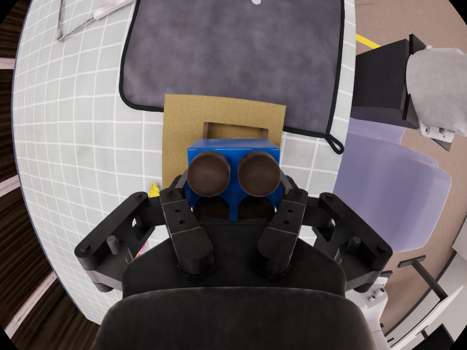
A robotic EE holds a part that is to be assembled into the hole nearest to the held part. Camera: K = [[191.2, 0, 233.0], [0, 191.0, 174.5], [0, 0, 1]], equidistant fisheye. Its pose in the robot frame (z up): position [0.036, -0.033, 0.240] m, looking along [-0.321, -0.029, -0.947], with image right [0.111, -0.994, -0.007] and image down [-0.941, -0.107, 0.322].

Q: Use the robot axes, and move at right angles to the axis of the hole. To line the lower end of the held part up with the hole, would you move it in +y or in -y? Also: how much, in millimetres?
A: +y, 1.8 mm

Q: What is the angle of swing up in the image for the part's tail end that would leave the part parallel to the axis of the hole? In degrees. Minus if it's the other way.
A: 0.8

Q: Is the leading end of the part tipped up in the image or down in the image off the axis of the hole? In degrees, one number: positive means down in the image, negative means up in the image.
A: -0.8

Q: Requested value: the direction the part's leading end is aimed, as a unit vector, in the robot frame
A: [0.01, 0.01, -1.00]

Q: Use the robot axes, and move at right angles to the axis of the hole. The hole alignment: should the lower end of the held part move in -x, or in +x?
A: +x

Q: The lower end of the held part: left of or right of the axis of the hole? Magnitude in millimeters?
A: Right, 0.8 mm

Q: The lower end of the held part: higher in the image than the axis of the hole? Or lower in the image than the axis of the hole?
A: Lower

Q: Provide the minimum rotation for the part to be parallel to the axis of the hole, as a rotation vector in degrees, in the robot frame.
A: [-1, 1, 0]

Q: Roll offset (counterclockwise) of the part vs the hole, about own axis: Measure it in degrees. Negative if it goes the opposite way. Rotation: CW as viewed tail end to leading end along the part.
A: 6.2

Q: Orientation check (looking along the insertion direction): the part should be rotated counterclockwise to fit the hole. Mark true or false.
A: False
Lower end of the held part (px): (233, 173)
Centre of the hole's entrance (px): (232, 156)
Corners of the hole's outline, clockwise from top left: (203, 121), (268, 129), (259, 189), (199, 182)
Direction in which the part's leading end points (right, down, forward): [-0.01, -0.34, 0.94]
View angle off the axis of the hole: 13.3°
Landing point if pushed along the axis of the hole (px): (233, 165)
